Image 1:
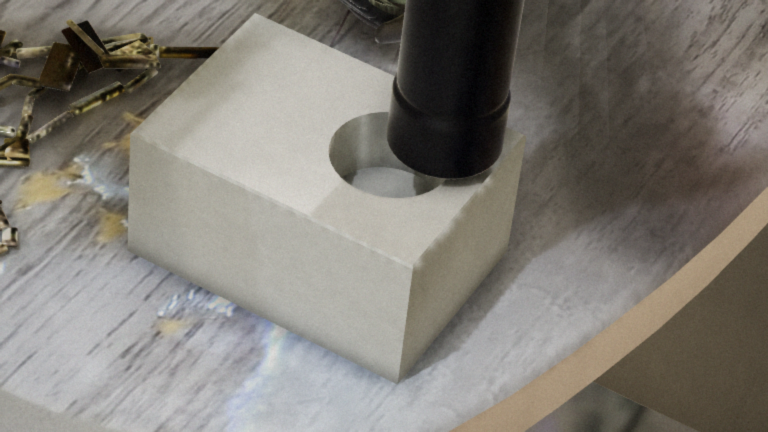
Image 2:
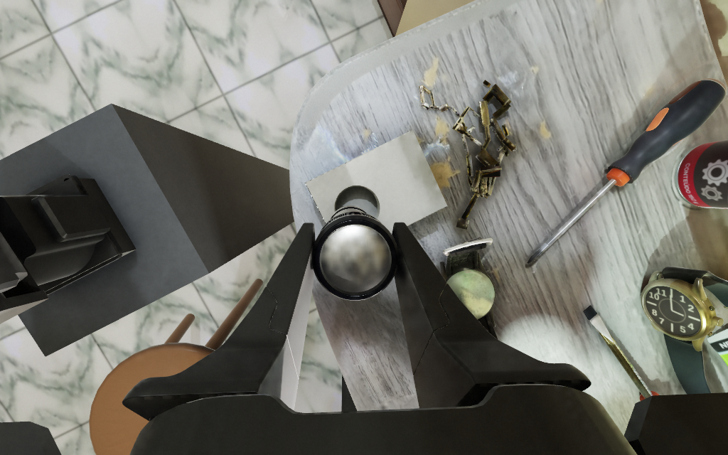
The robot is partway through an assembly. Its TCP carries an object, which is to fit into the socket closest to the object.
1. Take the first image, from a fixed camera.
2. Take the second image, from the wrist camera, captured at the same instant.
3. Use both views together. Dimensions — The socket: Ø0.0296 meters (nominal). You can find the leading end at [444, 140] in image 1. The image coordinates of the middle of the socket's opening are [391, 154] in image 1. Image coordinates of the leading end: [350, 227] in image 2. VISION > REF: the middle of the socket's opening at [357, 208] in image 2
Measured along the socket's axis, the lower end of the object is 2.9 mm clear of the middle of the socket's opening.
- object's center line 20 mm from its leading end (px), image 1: [453, 76]
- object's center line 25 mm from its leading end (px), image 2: [351, 231]
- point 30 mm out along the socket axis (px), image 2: [358, 210]
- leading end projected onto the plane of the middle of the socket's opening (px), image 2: [350, 226]
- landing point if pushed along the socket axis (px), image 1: [443, 149]
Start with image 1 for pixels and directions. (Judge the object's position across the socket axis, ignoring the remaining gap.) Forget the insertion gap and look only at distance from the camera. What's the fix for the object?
Move it toward the camera.
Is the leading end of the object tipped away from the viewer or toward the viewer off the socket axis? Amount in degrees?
1° toward
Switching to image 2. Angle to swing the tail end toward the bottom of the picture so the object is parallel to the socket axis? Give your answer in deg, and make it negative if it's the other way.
-1
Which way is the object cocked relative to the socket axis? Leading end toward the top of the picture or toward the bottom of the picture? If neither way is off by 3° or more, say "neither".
neither
